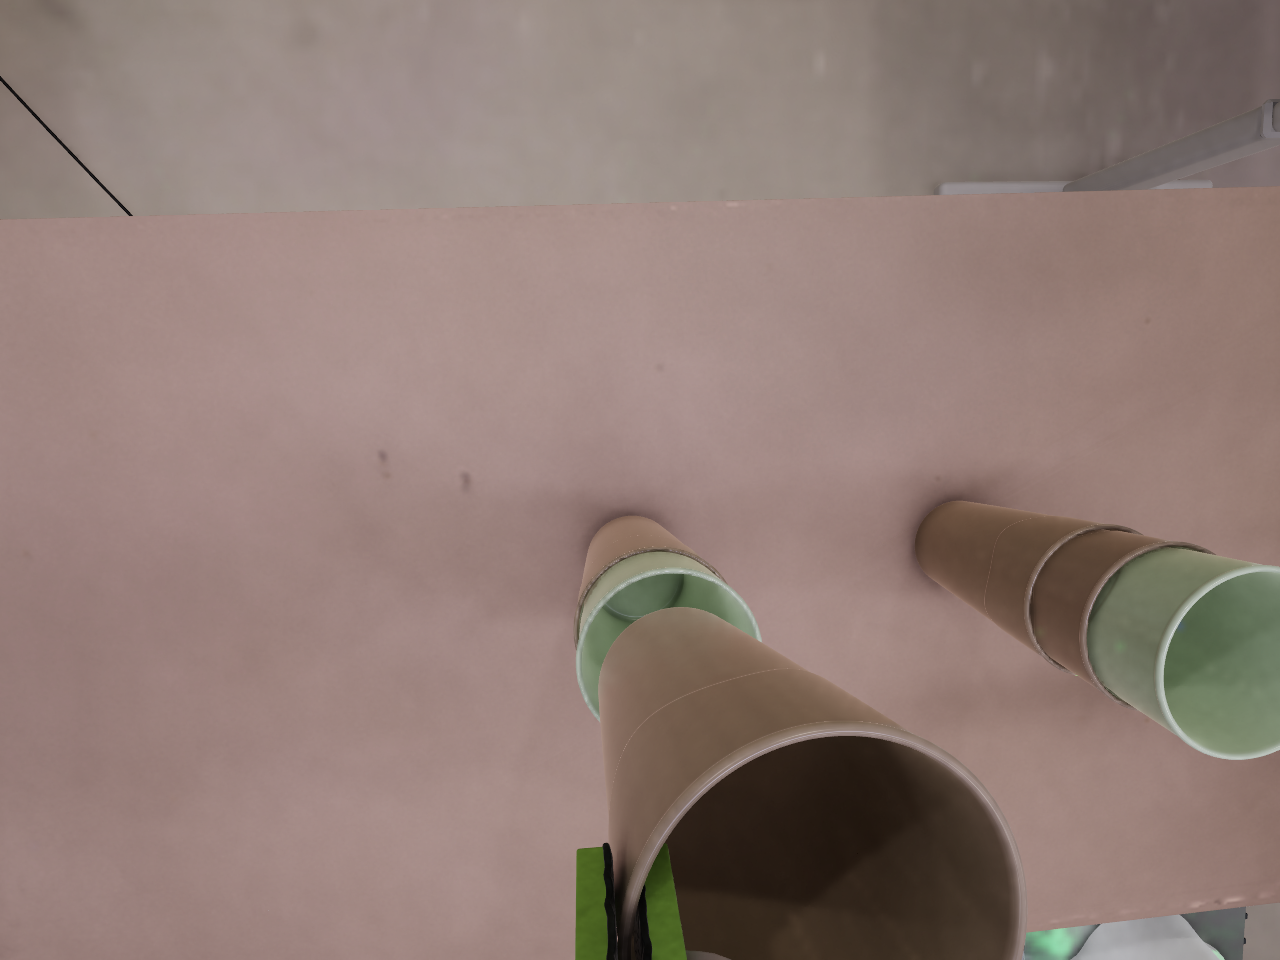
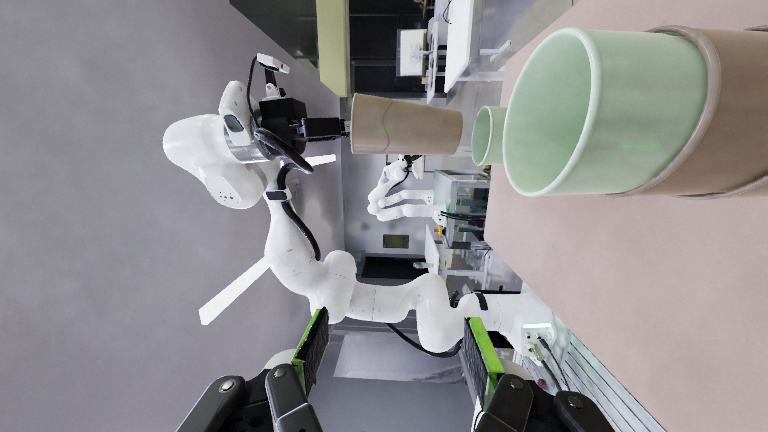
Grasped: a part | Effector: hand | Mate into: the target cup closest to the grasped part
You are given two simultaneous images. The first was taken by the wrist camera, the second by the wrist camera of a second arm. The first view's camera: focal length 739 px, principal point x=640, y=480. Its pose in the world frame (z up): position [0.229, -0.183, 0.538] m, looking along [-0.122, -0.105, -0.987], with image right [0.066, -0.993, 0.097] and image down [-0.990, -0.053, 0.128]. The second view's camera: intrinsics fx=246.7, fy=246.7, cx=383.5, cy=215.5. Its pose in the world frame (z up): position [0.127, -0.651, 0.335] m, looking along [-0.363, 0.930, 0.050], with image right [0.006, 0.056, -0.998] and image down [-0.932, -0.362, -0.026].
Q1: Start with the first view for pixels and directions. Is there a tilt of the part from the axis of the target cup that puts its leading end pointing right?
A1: No
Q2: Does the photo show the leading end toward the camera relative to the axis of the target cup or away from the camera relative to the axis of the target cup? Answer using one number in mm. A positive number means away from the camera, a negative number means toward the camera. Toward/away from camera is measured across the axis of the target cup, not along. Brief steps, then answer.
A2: The first view: leading end at x=676, y=684, target cup at x=671, y=660
The second view: leading end at x=455, y=133, target cup at x=480, y=136
Let g be the gap along the axis, d the offset away from the first view's camera, and s the offset to the right in the first view
s ≈ -1.4 mm
In the first view it looks 9.8 mm out along the axis: 0.38 g + 0.92 d = 9.8
In the second view it looks 36.4 mm out along the axis: 0.96 g - 0.1 d - 0.28 s = 36.4
Solving: g = 37.0 mm, d = -4.6 mm
Answer: -4.6
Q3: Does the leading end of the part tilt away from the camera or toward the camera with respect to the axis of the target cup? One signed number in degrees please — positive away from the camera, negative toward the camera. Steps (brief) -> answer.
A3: If it were straight, the part would be seen about 24° from end-on
It's seen about 22° from end-on
Its tail end leans 24 - 22 = 2° toward the camera, so its leading end points away from the camera
Answer: +2
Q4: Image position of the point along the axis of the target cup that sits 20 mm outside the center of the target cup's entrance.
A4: x=677, y=677
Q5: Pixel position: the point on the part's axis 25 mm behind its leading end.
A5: x=689, y=705
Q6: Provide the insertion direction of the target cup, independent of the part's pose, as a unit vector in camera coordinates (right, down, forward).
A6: [-0.10, -0.13, 0.99]
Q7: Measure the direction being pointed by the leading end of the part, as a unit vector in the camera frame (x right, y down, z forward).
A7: [-0.16, -0.05, 0.99]
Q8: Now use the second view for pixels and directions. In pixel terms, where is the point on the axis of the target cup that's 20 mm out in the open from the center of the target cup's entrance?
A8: x=467, y=136
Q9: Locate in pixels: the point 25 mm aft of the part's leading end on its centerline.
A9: x=440, y=132
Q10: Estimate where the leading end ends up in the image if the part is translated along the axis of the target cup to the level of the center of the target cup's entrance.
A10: x=479, y=133
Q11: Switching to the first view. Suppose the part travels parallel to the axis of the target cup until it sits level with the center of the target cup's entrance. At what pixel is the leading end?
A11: x=665, y=652
